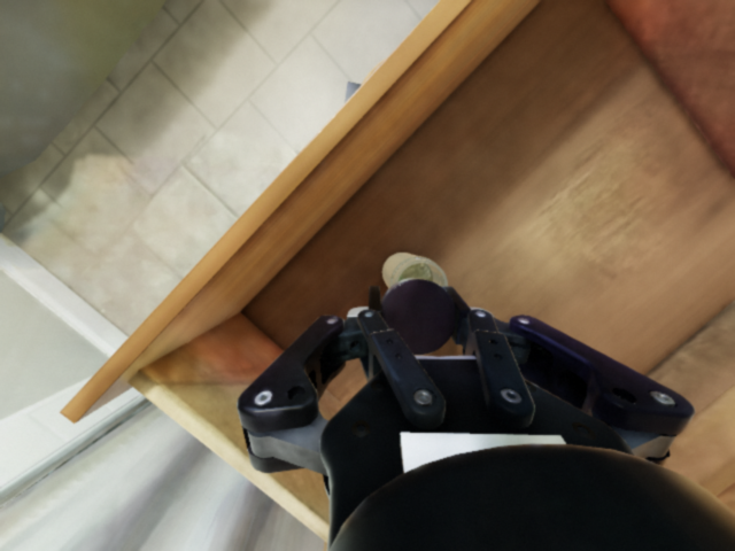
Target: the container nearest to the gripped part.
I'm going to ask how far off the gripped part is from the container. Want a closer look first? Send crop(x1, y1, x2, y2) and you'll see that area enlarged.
crop(330, 220, 480, 370)
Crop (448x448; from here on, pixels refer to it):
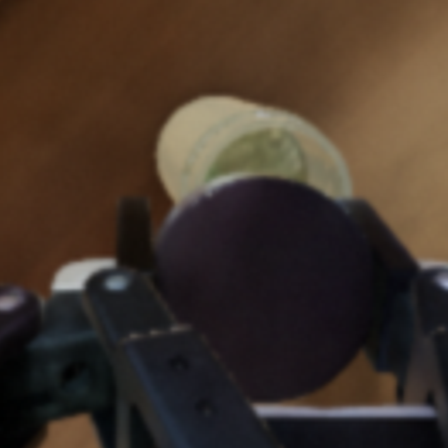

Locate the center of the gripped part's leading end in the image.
(252, 278)

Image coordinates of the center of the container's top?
(272, 199)

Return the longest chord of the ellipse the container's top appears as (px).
163

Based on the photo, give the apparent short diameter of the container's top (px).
155

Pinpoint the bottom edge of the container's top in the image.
(270, 279)

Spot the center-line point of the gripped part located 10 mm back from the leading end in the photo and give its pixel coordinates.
(261, 289)

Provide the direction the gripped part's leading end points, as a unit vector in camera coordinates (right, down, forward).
[0.01, -0.05, 1.00]

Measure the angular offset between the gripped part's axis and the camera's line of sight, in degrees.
16

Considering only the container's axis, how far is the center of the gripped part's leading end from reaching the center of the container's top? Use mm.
Hard to tell from this far: about 14 to 33 mm. A closer look would help.

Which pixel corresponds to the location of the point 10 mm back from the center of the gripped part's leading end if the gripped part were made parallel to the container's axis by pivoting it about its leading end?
(262, 293)

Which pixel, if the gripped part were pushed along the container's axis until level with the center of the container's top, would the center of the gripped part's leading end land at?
(231, 249)

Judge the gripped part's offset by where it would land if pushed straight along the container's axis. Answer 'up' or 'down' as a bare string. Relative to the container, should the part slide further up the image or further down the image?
up

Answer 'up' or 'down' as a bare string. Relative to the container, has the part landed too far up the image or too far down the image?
down

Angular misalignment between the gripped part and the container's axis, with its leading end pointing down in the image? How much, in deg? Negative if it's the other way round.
5

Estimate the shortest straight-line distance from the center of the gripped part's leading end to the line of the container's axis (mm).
15
